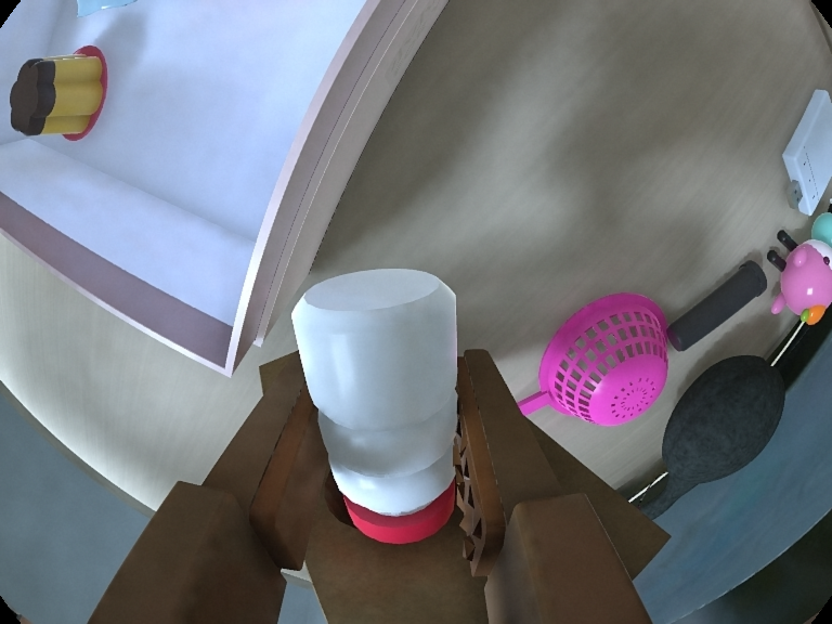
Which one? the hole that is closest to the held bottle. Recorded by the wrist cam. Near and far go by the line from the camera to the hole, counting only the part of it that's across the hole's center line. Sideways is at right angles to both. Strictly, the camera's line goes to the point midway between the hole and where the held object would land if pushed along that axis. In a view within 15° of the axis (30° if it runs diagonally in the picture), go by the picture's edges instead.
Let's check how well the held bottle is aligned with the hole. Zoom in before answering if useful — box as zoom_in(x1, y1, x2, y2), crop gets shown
zoom_in(100, 124, 600, 624)
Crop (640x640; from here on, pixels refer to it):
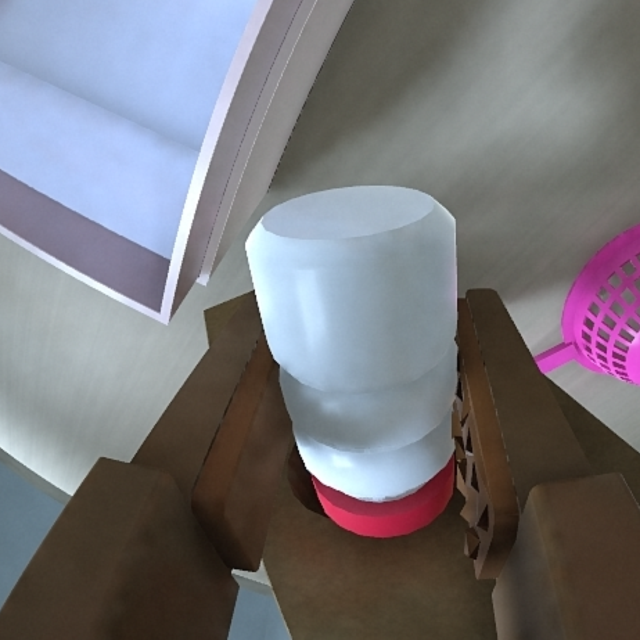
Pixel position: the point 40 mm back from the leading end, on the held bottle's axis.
[351, 243]
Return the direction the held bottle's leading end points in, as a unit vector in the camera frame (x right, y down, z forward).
[0.07, 0.93, 0.36]
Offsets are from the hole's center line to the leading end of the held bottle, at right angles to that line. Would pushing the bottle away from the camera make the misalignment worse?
No
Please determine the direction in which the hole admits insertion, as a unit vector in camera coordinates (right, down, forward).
[0.17, 0.86, 0.47]
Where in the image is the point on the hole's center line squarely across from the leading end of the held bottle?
[346, 445]
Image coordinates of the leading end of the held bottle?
[385, 484]
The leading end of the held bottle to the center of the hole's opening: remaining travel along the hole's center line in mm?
4 mm
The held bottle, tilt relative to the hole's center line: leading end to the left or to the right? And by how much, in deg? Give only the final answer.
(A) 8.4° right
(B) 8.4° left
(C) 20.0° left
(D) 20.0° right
B
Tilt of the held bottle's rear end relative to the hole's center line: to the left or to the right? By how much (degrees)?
Right, 8.4°
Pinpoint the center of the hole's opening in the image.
[352, 458]
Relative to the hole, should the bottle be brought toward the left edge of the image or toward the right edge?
It should be brought toward the left edge.
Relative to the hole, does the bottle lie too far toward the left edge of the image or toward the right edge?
It lies too far toward the right edge.
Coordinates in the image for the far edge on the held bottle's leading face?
[364, 441]
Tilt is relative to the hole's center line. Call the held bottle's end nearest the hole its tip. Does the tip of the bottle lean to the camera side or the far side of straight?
It leans to the camera side, by 4.4°.
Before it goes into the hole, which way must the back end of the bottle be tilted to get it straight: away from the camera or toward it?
The back end must be tilted 4.4° toward the camera.
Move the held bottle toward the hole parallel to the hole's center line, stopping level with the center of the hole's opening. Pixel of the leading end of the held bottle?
[391, 497]
